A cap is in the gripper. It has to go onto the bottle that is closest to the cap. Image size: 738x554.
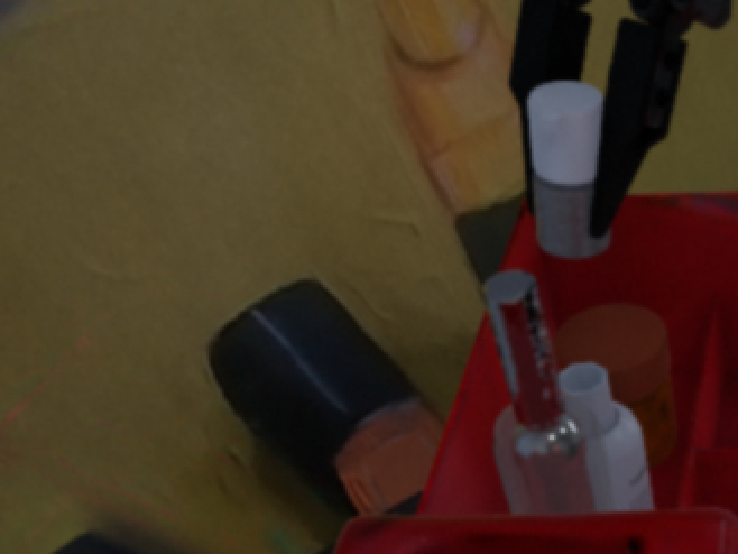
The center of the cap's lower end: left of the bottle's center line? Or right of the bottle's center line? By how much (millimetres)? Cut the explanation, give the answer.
7.1 mm right
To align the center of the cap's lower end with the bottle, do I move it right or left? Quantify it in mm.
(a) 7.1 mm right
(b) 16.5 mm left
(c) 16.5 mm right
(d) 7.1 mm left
d
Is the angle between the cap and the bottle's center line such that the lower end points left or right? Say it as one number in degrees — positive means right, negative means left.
-8
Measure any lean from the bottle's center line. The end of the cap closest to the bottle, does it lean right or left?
It leans left.
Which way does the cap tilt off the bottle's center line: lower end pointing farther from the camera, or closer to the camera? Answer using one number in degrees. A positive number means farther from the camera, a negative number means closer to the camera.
-1
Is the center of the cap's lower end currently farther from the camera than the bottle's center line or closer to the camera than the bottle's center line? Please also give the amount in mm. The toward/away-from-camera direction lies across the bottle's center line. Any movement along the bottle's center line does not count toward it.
0.3 mm farther
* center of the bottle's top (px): [581, 378]
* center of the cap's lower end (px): [574, 241]
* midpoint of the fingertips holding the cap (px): [565, 228]
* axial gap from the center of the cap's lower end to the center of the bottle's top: 51.5 mm
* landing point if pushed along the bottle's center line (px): [599, 374]
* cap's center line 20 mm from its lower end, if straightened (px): [562, 181]
